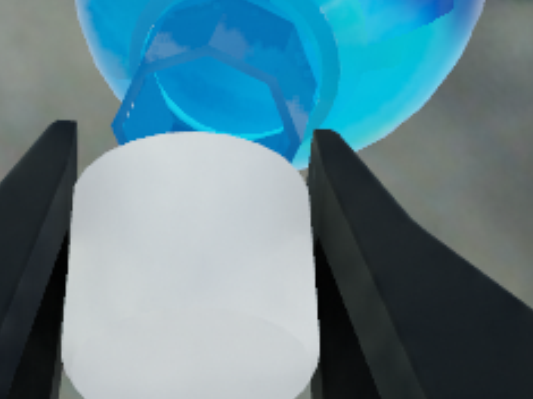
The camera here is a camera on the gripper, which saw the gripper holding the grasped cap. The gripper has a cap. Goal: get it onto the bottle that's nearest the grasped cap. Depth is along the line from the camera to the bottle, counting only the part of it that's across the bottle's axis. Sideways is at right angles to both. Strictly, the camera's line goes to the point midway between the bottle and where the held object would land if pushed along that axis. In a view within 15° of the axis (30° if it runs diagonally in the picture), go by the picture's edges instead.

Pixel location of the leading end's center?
(190, 206)
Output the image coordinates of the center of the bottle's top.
(205, 134)
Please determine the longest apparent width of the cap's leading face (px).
239
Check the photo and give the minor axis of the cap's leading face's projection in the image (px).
142
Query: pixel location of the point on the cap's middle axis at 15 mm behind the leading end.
(191, 306)
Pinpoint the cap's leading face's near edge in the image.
(235, 136)
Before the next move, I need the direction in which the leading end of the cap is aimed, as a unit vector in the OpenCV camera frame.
[-0.03, -0.73, 0.68]
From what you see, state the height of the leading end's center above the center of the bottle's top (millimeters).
8.3
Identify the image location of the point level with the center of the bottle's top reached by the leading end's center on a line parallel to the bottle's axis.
(201, 178)
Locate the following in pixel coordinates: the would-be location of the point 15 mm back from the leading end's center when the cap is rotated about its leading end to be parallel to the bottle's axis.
(168, 263)
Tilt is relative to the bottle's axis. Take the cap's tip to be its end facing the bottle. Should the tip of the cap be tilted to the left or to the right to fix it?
The tip should be tilted to the right.
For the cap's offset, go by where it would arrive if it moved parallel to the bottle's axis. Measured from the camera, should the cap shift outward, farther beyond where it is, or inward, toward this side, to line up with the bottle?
Inward
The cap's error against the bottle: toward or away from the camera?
Away
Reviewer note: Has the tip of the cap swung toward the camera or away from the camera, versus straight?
The tip has swung 23° toward the camera.
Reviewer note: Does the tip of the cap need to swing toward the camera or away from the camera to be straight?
The tip needs to swing 23° away from the camera.
